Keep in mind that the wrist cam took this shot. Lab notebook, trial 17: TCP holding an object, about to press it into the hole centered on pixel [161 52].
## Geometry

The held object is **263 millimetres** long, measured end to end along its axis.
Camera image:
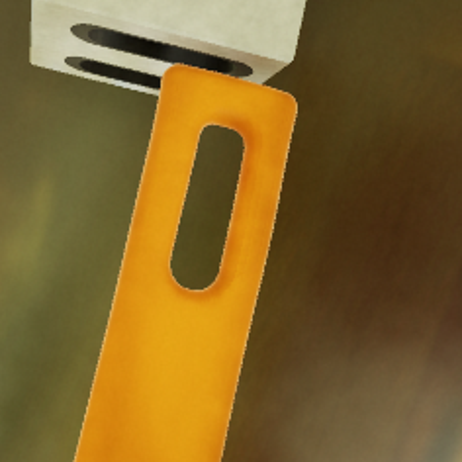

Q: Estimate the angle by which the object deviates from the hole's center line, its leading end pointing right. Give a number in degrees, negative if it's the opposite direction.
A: 0
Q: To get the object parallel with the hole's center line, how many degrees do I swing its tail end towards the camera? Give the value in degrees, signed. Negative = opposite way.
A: -8
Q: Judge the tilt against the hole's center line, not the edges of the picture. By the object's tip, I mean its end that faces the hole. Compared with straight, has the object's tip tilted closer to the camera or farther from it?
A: Farther from the camera.
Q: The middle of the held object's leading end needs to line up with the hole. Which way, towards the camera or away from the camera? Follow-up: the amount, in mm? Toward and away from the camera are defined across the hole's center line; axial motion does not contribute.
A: away, 8 mm
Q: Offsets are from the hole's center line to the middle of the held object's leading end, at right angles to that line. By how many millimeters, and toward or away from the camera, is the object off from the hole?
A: 8 mm toward the camera.
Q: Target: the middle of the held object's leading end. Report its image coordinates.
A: (233, 78)
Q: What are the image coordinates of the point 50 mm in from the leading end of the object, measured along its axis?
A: (163, 404)
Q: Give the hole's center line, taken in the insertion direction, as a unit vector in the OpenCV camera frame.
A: [0.22, -0.97, 0.09]
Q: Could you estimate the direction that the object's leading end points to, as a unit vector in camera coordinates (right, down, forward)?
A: [0.22, -0.95, 0.23]
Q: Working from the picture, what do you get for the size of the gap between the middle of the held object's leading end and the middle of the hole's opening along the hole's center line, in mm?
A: 4 mm
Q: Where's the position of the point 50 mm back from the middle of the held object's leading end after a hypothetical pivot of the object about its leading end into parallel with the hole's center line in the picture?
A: (162, 402)
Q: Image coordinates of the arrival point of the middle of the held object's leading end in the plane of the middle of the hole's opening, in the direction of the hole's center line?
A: (238, 55)
